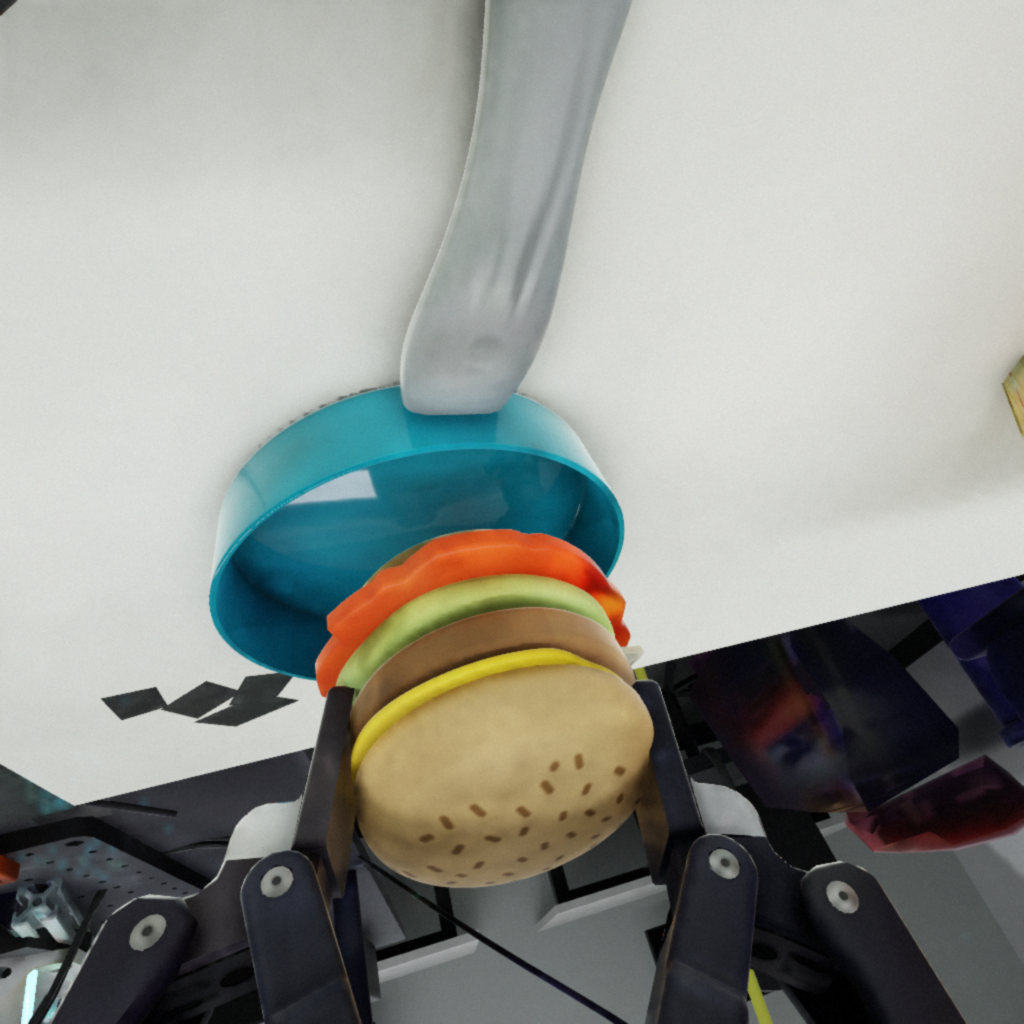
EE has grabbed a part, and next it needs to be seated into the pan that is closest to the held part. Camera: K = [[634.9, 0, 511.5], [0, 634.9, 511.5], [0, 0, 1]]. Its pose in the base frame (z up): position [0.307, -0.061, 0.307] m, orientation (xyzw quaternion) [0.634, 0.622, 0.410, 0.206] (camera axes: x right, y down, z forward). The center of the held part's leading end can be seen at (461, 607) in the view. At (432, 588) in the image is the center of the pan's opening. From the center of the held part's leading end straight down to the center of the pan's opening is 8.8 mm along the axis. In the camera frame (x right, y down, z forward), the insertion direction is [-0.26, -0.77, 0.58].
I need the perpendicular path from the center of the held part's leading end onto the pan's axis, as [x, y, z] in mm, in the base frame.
[2.3, -6.0, 0.0]
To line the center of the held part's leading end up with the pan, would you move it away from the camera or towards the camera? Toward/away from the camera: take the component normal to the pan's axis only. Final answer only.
away
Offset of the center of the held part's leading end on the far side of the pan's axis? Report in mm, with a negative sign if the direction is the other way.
-1.4
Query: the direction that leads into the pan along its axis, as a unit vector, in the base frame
[0.00, 0.00, -1.00]
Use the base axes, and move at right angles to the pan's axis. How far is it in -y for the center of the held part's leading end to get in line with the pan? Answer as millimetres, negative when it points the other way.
6.0
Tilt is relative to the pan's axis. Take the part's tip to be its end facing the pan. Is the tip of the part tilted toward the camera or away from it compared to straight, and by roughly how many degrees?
Away from the camera, 12°
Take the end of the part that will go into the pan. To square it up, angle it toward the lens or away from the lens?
Toward the lens
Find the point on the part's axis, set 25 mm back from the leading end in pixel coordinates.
(482, 683)
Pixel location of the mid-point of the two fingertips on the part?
(496, 689)
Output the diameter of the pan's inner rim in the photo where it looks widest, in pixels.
410
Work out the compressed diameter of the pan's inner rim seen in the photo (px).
216
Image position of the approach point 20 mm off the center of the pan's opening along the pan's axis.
(447, 652)
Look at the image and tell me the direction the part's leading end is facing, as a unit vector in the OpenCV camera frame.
[-0.26, -0.63, 0.73]
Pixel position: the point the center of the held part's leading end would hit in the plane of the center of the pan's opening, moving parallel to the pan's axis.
(454, 581)
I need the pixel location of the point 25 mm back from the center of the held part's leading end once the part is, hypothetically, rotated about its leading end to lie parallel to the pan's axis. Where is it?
(482, 693)
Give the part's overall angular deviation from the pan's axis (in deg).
12
